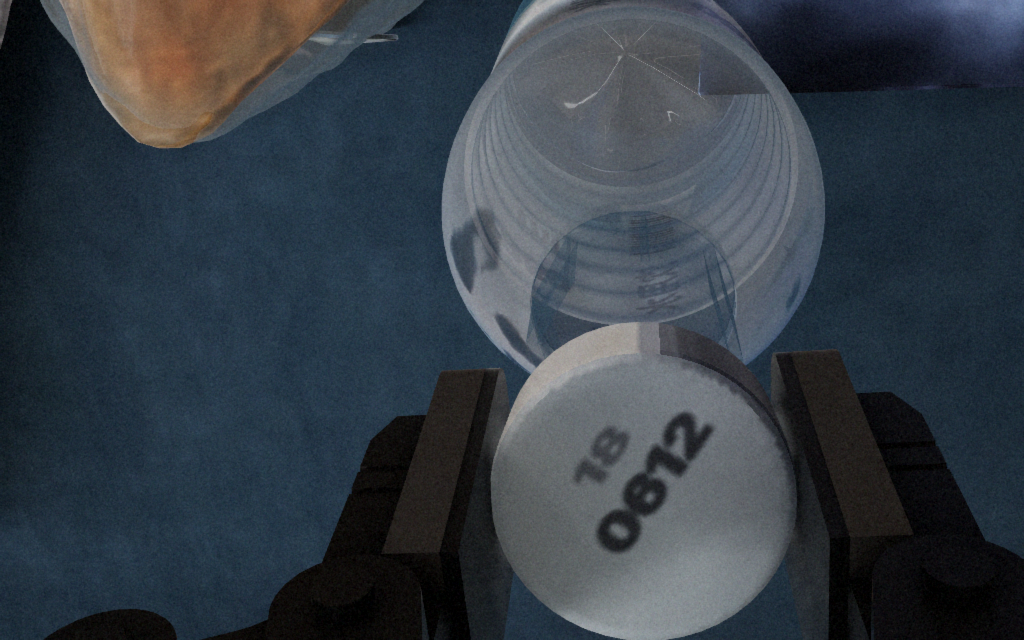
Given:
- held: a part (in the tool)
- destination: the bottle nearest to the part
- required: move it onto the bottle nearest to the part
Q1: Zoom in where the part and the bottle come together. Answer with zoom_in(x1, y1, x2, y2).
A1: zoom_in(320, 120, 840, 640)
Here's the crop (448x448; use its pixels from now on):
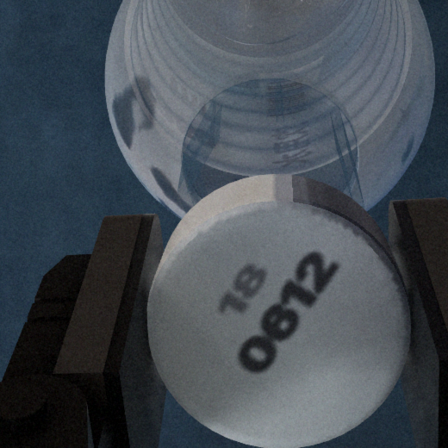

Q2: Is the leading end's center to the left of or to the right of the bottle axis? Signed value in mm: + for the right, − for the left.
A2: 0

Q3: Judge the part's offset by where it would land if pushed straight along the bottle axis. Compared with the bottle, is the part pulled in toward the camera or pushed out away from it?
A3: Pushed out

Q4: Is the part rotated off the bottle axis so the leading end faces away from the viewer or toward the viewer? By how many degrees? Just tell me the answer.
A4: 14° away

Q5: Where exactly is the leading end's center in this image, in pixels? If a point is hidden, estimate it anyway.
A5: (277, 286)

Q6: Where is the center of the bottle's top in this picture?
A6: (270, 200)

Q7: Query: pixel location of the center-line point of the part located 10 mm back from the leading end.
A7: (277, 312)

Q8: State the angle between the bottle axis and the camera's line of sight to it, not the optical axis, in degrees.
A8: 28

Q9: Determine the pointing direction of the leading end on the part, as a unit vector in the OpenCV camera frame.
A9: [0.11, -0.21, 0.97]

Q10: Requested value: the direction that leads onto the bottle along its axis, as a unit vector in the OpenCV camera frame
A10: [0.08, -0.44, 0.90]

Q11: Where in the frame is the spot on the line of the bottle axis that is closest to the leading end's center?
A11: (271, 236)

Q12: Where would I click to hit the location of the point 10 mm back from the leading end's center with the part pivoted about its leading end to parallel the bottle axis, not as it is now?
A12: (278, 330)

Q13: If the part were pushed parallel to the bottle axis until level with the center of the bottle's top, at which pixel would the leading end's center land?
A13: (275, 248)

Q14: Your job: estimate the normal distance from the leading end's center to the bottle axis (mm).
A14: 7
